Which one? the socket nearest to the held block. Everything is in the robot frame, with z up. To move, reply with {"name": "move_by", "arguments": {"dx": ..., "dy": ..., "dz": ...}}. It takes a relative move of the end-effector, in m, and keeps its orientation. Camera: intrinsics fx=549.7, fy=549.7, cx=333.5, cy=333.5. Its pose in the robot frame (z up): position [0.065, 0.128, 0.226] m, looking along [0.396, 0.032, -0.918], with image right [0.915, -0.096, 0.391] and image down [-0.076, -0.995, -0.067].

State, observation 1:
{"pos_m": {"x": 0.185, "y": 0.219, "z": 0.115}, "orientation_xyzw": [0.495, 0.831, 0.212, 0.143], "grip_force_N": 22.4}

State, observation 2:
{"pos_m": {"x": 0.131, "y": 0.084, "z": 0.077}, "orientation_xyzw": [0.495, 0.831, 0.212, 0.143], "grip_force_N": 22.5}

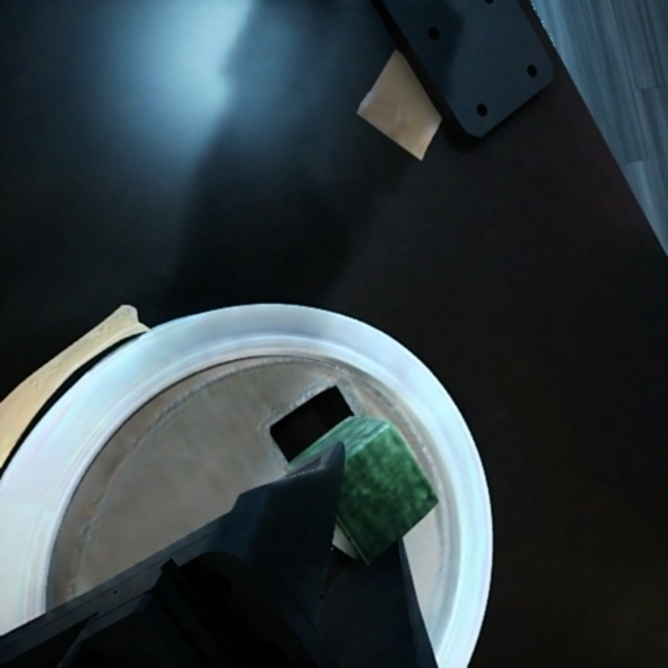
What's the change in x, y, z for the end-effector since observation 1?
{"x": -0.054, "y": -0.135, "z": -0.038}
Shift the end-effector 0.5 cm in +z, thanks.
{"name": "move_by", "arguments": {"dx": 0.000, "dy": 0.000, "dz": 0.005}}
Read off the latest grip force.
22.5 N
